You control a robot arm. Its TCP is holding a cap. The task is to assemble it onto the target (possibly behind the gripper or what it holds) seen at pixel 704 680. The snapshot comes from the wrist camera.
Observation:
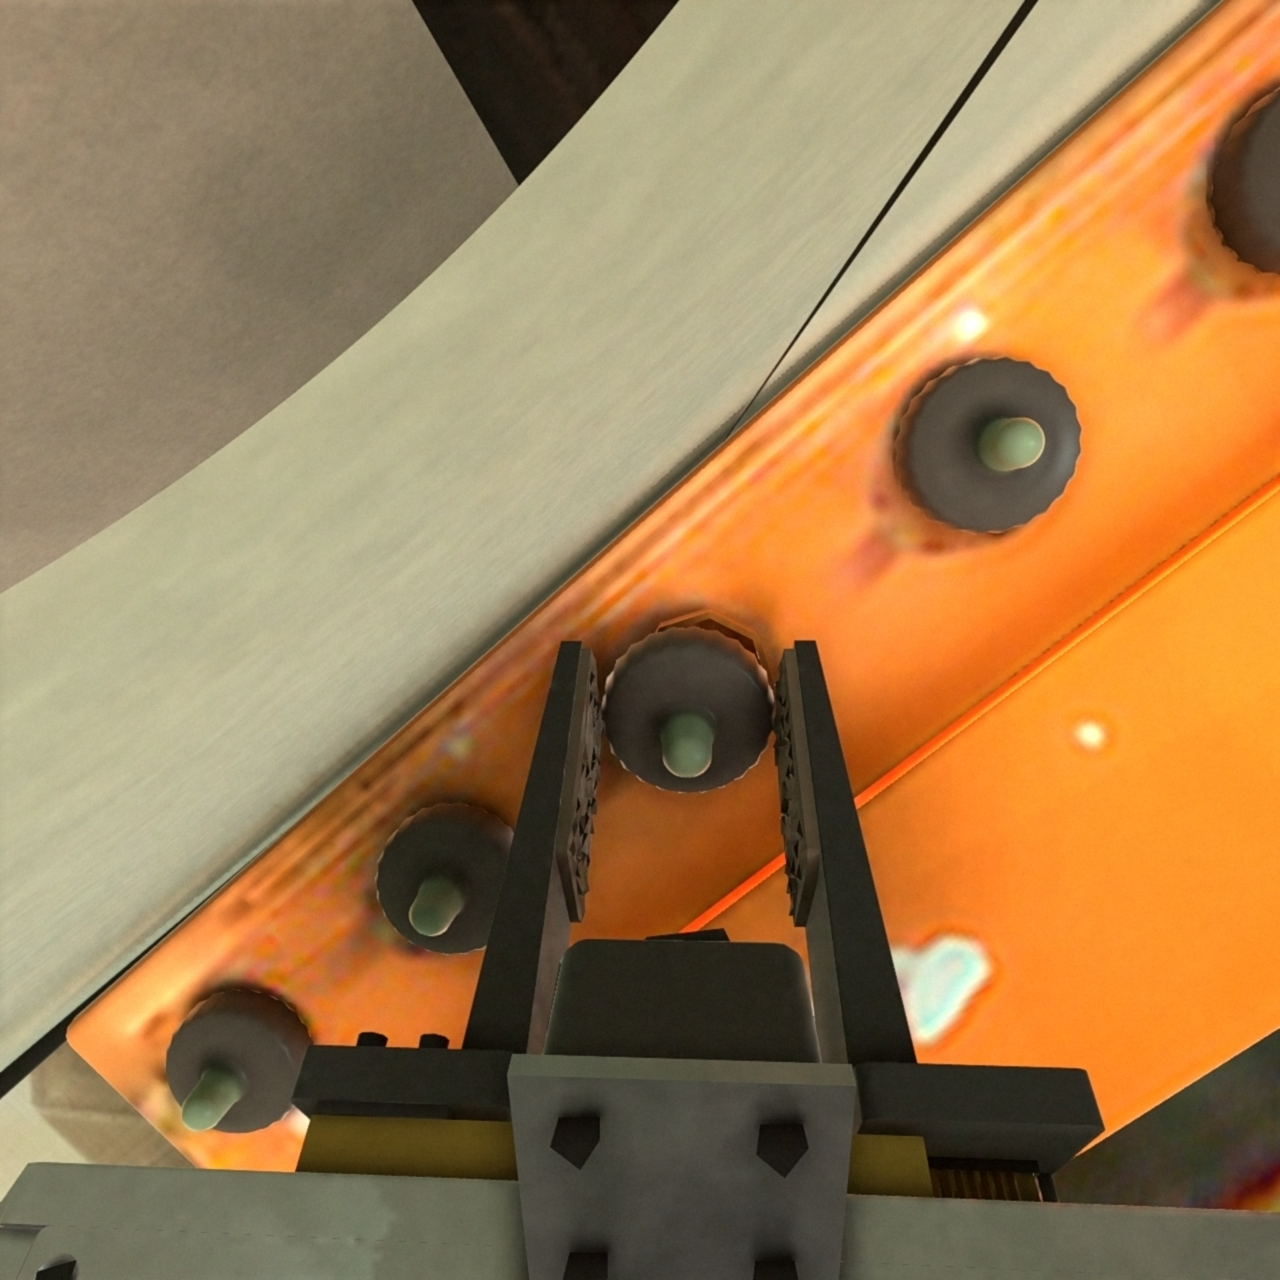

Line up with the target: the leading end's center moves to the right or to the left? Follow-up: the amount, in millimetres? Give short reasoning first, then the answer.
Leading end at (687, 701), target at (704, 680)
Gap along the axis ≈ 6.1 mm
Pushed straight on, it lands at (687, 694)
Its miss has a component of 16.4 px to the left
Scale that way ≈ 4.55 px/mm
Offset = 16.4 / 4.55 = 3.6 mm
Final answer: right, 3.6 mm

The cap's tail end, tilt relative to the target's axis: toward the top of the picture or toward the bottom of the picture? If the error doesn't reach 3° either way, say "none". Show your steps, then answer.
Leading end at (687, 701)
20 mm back along its center line: (687, 751)
If it were straight, that would be at (687, 728)
The difference has a component of 23.2 px toward the bottom of the picture
At about 5.05 px/mm, that's 23.2 / 5.05 = 4.6 mm
Its tail end leans asin(4.6 / 20) = 13° that way, so its leading end points toward the top of the picture
Final answer: down

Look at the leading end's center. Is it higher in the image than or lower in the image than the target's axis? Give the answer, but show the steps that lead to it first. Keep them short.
Leading end at (687, 701), target at (704, 680)
Gap along the axis ≈ 6.1 mm
Pushed straight on, it lands at (687, 694)
Its miss has a component of 14.5 px toward the bottom of the picture
Scale that way ≈ 4.42 px/mm
Offset = 14.5 / 4.42 = 3.3 mm
Final answer: lower

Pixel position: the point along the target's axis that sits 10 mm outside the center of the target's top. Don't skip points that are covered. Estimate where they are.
(705, 691)

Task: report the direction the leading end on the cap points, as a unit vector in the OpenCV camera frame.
[0.06, -0.40, 0.91]

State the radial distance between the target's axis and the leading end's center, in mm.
4.9 mm
